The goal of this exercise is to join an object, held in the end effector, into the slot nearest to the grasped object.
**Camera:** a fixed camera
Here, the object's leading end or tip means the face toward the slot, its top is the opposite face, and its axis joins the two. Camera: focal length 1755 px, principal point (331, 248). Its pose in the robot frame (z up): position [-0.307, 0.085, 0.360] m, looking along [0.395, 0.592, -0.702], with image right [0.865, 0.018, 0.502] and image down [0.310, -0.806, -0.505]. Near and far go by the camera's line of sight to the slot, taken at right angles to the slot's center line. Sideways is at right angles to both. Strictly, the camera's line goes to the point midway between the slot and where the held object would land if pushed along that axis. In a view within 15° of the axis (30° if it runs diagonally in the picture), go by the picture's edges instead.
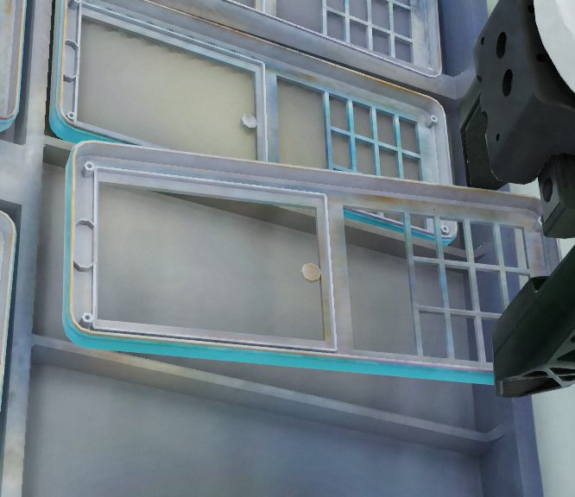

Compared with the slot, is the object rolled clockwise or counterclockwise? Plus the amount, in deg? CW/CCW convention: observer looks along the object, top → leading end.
counterclockwise, 1 degree

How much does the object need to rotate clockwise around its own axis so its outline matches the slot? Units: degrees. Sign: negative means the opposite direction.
+1

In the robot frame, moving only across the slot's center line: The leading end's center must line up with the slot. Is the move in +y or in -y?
+y

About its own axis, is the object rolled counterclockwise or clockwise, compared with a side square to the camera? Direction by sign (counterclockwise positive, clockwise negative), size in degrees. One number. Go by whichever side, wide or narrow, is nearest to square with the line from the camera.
+30

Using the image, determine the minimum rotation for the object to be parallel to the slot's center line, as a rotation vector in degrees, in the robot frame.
[-4, 12, 0]

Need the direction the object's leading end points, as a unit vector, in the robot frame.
[0.21, 0.07, -0.97]

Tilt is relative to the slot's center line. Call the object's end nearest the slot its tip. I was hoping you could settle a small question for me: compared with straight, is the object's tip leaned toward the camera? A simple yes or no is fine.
No

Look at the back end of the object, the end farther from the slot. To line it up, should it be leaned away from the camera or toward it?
Away

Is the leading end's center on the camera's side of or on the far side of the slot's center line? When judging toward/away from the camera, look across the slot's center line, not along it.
camera's side

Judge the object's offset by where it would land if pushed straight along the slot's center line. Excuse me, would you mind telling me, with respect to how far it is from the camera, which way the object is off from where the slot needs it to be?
Too near the camera

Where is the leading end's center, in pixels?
(319, 275)

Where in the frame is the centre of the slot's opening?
(276, 292)

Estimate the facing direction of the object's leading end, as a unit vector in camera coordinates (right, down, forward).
[-0.30, 0.50, 0.81]

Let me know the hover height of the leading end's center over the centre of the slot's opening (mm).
34.9 mm

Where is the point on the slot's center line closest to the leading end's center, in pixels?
(341, 227)

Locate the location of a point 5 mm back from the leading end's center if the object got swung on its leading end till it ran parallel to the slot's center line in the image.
(329, 265)

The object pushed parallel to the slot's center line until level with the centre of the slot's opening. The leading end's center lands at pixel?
(254, 340)
